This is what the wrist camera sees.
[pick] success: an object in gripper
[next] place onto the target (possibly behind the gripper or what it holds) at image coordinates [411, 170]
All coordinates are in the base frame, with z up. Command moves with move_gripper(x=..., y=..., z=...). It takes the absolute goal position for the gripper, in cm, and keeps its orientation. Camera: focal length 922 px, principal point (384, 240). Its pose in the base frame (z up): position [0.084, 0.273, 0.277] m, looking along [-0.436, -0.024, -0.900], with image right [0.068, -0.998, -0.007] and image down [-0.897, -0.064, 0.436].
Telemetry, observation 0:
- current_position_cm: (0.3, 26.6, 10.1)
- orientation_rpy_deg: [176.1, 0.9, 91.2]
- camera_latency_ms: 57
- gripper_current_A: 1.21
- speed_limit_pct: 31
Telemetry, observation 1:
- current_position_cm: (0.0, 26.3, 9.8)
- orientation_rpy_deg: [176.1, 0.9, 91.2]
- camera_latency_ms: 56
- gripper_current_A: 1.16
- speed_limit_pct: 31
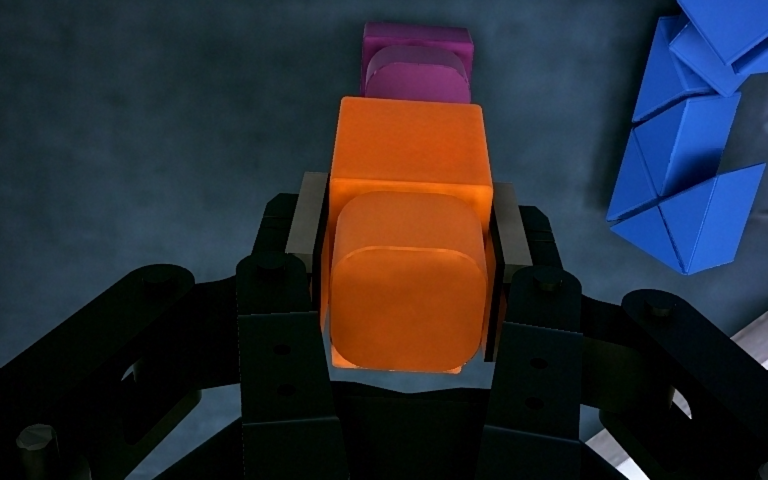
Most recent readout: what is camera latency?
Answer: 56 ms
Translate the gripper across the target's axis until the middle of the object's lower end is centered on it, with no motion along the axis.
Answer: move_gripper(x=-0.1, y=26.0, z=9.8)
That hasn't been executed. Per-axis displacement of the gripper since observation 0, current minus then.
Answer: (-0.3, -0.3, -0.3)
